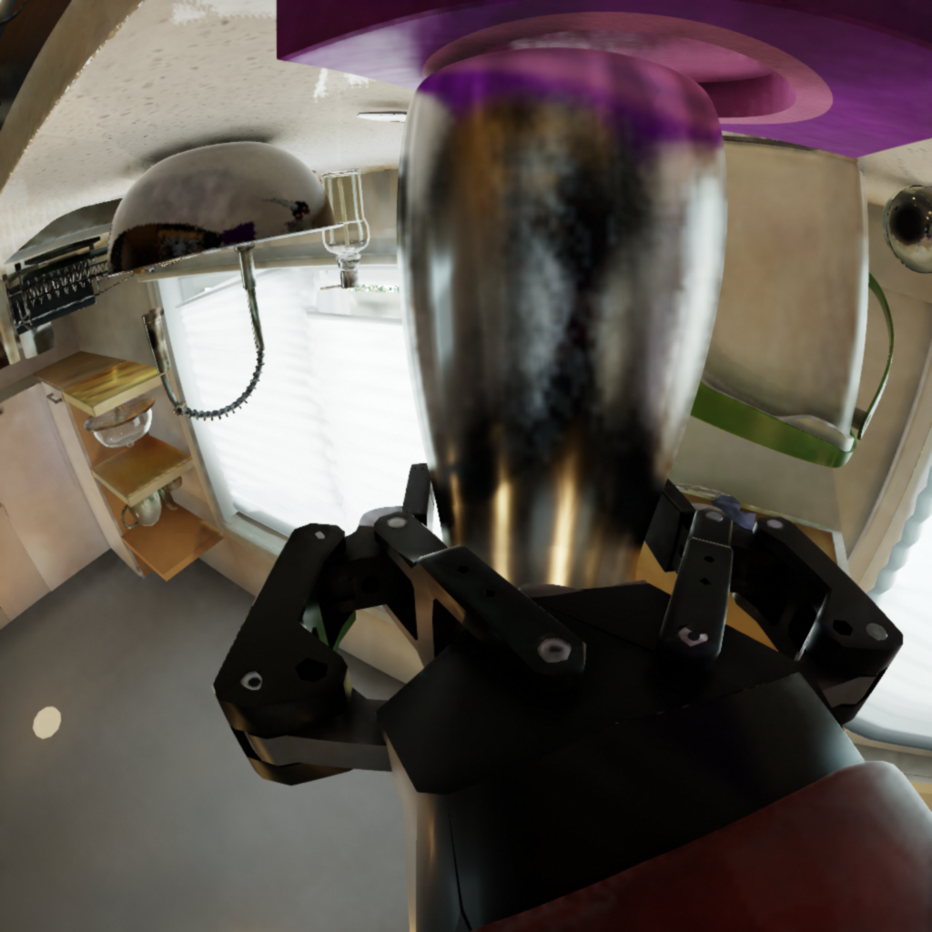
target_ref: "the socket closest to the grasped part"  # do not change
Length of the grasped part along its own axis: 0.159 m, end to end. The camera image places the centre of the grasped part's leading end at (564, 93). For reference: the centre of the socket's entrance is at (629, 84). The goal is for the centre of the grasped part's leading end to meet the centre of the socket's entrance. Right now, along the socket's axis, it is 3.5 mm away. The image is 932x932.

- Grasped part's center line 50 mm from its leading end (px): (565, 272)
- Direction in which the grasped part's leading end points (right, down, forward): [-0.03, -0.88, -0.48]
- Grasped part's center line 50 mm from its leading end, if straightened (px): (564, 271)
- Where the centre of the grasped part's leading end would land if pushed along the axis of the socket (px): (564, 81)
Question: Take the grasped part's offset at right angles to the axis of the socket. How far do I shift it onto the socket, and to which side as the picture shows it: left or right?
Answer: 16.9 mm to the right
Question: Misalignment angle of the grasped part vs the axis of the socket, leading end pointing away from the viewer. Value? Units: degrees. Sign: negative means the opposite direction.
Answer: 3
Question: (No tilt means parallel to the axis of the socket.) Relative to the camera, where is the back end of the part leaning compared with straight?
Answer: Toward the camera
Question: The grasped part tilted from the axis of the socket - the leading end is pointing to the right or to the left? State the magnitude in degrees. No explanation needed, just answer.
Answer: 0°
